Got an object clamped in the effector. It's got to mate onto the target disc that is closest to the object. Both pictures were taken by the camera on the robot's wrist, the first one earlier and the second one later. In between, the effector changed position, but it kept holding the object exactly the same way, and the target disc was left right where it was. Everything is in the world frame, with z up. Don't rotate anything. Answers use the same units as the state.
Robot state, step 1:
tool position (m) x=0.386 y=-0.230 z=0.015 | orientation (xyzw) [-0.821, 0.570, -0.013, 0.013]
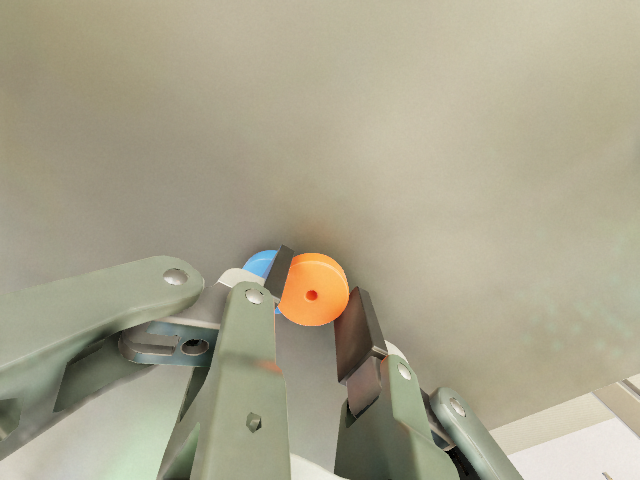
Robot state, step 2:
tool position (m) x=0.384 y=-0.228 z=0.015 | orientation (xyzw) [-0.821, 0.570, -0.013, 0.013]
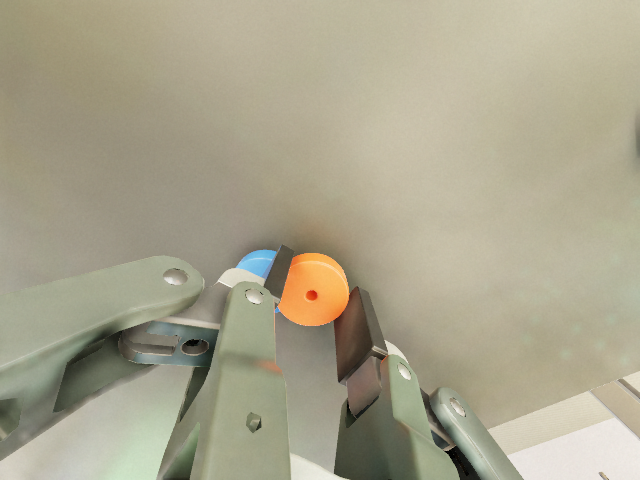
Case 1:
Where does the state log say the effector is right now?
x=0.384 y=-0.228 z=0.015
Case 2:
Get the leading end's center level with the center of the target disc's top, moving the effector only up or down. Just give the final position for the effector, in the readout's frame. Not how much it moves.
x=0.384 y=-0.228 z=0.013
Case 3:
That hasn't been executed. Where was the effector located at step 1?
x=0.386 y=-0.230 z=0.015
